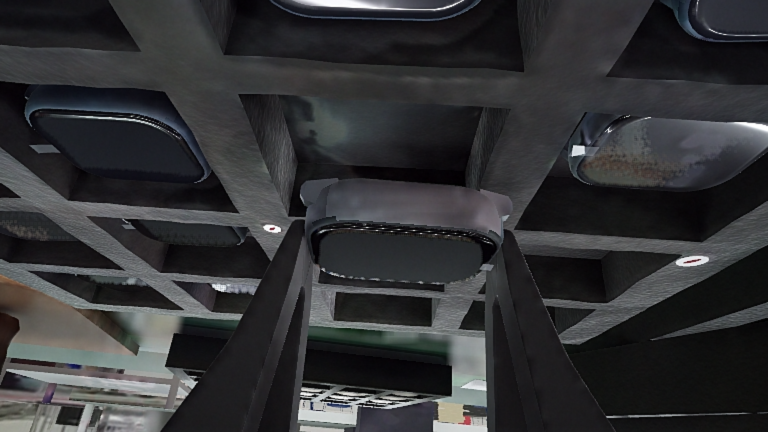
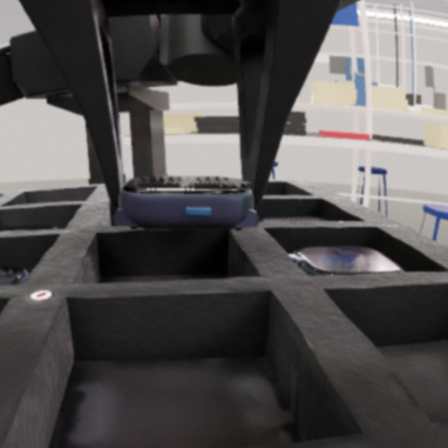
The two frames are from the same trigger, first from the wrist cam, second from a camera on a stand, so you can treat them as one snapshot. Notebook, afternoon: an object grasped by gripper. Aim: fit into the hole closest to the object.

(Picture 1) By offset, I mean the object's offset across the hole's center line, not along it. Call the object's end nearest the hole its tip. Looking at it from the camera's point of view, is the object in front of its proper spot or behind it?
front
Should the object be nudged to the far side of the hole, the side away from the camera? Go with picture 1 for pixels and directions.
Yes
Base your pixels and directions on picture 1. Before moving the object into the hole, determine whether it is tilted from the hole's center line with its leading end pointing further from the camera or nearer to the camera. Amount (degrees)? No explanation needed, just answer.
0°
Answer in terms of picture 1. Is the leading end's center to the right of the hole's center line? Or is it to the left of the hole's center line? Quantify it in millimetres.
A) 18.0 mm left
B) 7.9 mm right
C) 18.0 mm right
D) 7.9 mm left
B
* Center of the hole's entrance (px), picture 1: [374, 173]
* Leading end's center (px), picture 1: [402, 208]
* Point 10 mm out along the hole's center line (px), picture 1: [371, 206]
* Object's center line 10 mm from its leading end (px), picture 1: [400, 244]
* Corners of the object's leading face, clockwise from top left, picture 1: [322, 169], [494, 182], [463, 238], [328, 228]
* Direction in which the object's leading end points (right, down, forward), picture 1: [0.05, -0.90, 0.44]
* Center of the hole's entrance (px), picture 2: [164, 251]
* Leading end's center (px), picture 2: [185, 221]
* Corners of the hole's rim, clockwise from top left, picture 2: [95, 232], [229, 228], [263, 279], [70, 284]
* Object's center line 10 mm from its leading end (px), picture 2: [185, 193]
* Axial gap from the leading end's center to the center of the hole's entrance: 10.5 mm
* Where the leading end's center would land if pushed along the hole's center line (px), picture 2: [186, 249]
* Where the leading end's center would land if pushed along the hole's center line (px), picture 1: [404, 173]
